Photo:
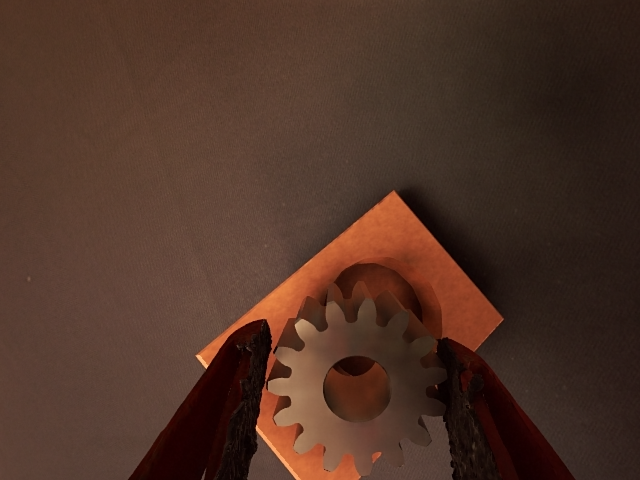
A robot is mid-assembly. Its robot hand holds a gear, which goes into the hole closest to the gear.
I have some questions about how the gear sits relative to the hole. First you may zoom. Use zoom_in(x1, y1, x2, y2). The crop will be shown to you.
zoom_in(150, 150, 480, 480)
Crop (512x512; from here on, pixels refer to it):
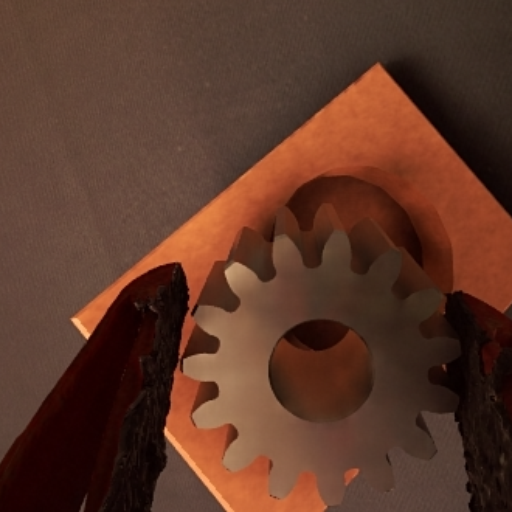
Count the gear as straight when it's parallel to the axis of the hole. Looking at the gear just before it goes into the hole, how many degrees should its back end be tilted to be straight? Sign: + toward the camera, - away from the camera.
-11°
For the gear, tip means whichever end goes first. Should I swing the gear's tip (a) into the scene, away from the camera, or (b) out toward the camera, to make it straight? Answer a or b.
b
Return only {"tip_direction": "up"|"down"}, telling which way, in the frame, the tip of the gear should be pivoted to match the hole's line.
{"tip_direction": "down"}
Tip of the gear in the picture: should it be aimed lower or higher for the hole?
lower
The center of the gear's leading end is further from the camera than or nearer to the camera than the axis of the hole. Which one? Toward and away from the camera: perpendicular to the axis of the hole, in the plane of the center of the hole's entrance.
Nearer
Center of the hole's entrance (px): [363, 262]
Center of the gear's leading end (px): [313, 311]
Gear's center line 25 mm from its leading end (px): [321, 370]
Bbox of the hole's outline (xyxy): [266, 166, 452, 366]
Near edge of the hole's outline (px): [267, 249]
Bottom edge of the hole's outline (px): [354, 366]
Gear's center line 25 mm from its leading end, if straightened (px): [357, 325]
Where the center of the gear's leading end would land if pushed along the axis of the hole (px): [298, 307]
